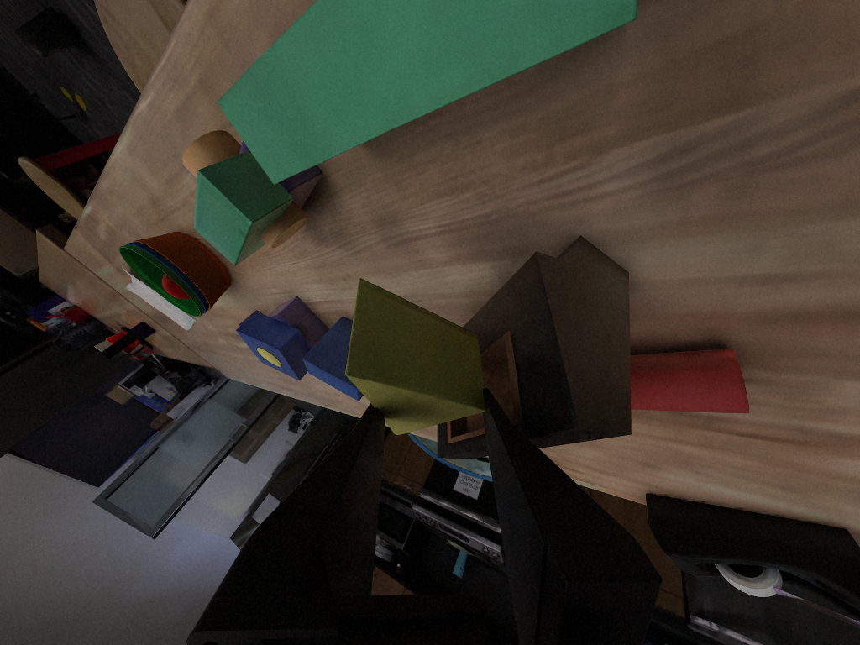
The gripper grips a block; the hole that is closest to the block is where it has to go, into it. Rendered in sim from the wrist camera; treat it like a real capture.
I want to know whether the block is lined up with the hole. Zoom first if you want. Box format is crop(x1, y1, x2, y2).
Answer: crop(230, 230, 570, 570)
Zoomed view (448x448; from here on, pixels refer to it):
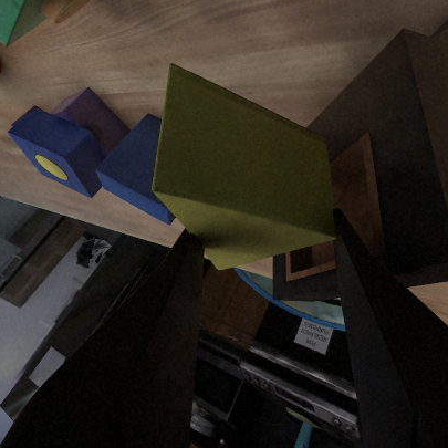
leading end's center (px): [269, 209]
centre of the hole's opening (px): [322, 216]
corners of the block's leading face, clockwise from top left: [222, 191], [328, 138], [342, 238], [220, 271]
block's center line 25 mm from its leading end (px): [224, 197]
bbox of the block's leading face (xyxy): [220, 138, 342, 271]
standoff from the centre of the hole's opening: 27.7 mm
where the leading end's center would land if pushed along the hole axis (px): [325, 216]
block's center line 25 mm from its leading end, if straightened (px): [214, 202]
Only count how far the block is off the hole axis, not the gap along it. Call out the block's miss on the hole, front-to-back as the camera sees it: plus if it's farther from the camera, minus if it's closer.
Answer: -3.3 mm
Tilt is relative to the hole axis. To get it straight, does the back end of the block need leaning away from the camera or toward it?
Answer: Away from the camera
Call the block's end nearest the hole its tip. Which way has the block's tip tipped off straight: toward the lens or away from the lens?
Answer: Away from the lens, by 20°.
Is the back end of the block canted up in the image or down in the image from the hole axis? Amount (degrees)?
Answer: 5° up
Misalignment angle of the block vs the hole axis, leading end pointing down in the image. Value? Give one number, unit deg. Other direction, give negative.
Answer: +5
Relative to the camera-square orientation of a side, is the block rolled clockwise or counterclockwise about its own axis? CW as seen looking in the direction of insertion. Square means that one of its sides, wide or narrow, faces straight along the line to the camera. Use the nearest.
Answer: counterclockwise
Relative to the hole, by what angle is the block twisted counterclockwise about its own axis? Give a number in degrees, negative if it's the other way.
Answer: +3
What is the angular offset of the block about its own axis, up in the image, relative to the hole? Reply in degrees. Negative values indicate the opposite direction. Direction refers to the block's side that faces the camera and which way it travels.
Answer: +3
